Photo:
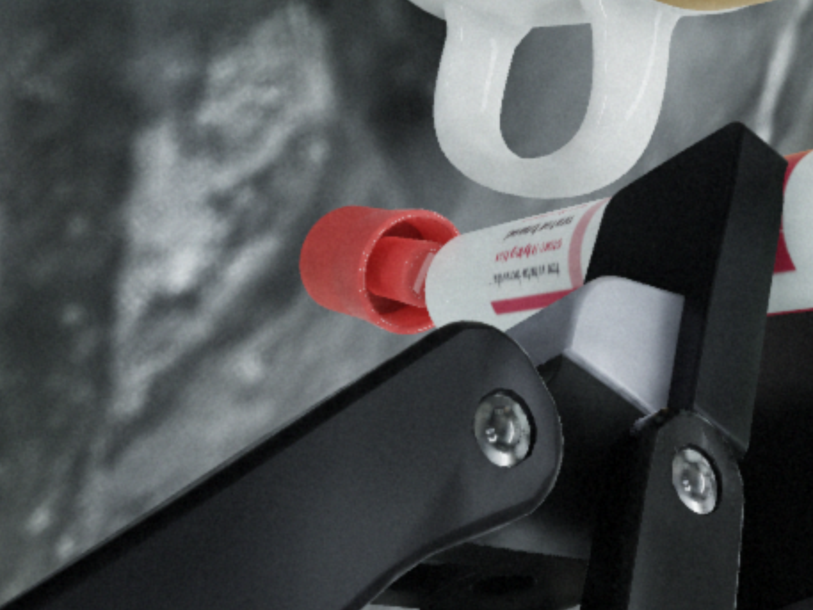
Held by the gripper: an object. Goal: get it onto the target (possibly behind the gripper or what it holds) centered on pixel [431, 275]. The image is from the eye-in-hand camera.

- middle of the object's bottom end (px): (474, 289)
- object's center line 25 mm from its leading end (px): (563, 274)
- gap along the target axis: 4.1 mm
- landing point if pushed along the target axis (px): (460, 286)
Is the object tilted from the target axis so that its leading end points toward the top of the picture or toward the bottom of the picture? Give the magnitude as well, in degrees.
10 degrees down
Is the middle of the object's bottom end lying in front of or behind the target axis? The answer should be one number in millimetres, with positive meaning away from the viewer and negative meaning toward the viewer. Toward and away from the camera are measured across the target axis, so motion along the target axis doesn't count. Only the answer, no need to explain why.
5.5
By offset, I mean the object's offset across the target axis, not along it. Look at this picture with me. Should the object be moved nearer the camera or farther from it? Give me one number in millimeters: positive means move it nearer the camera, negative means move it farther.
+5.5 mm
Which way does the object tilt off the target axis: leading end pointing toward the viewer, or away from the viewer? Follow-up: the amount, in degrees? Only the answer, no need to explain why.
5 degrees away
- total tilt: 11 degrees
